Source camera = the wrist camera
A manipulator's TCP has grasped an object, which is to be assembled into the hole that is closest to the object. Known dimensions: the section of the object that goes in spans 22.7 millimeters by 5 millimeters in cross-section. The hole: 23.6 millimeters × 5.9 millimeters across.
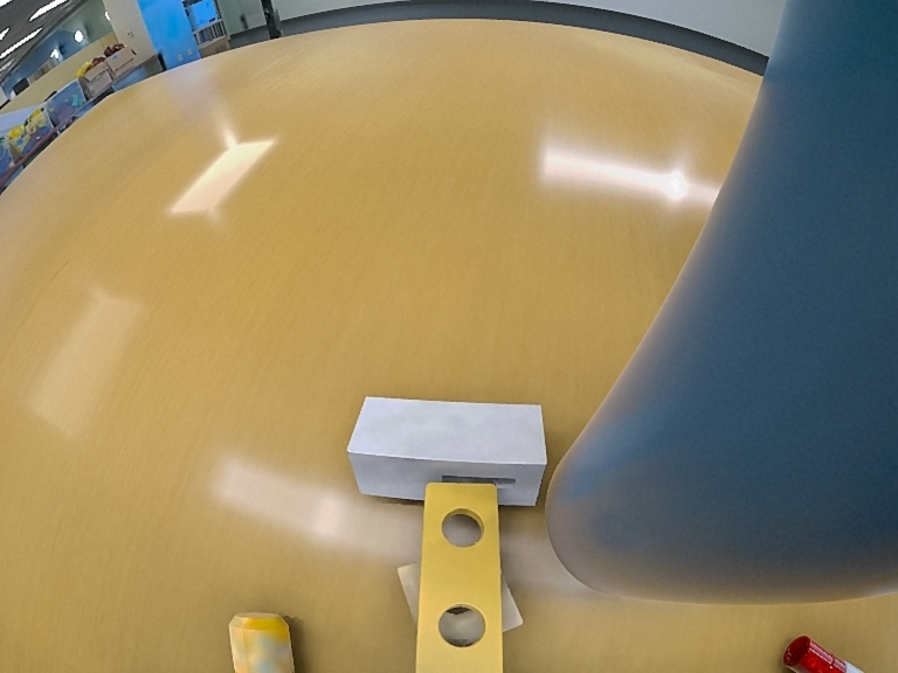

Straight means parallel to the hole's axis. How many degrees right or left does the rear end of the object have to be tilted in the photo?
4° left.
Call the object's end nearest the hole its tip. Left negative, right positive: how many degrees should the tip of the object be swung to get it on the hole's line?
4°
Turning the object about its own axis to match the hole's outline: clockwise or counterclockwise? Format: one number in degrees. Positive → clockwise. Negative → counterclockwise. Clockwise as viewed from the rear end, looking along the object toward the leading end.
-7
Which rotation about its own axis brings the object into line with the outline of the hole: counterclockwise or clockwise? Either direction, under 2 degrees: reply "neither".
counterclockwise
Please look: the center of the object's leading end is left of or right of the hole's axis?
left
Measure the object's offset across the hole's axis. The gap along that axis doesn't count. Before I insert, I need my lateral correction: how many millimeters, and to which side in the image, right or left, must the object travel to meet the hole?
5.3 mm, right
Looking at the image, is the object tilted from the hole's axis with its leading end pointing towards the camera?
yes
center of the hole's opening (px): x=478, y=482
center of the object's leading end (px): x=461, y=484
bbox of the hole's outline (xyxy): [441, 475, 515, 488]
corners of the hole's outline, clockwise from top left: x=441, y=475, x=515, y=478, x=514, y=488, x=442, y=485
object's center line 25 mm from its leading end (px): x=460, y=559
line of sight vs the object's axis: 64 degrees
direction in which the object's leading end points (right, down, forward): [0.03, -0.67, 0.74]
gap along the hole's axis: 1.5 mm
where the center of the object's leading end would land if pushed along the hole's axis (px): x=462, y=481
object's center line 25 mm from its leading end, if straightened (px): x=455, y=554
